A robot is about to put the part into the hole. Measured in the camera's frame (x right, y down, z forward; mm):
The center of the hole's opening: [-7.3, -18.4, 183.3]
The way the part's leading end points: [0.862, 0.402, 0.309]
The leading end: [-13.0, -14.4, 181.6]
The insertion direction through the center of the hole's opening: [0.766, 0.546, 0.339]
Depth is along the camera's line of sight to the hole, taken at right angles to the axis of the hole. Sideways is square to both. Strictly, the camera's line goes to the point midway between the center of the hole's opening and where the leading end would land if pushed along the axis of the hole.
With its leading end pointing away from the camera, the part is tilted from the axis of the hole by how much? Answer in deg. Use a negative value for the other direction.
-1
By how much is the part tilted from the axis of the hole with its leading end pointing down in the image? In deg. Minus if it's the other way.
-10
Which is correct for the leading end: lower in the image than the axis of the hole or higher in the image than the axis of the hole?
Lower
